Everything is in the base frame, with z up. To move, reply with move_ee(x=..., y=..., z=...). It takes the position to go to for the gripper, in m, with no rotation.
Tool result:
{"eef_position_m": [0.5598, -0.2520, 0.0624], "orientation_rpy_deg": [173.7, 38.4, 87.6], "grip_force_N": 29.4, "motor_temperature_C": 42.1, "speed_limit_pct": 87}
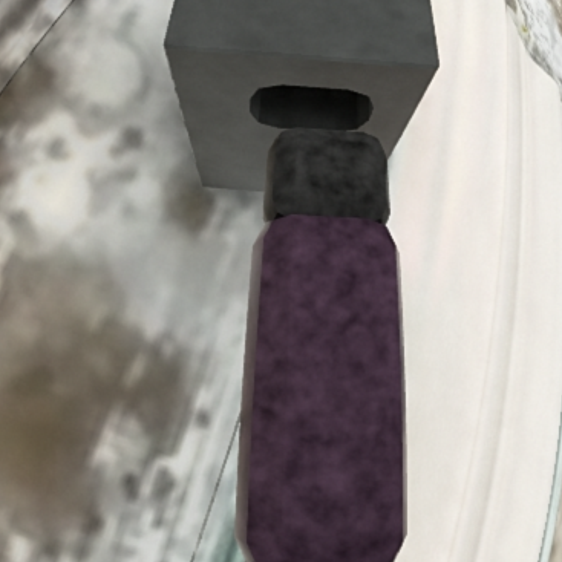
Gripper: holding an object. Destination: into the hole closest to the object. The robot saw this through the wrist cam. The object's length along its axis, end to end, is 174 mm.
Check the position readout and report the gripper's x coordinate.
0.5598
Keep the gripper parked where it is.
move_ee(x=0.5598, y=-0.2520, z=0.0624)
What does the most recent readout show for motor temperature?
42.1 C
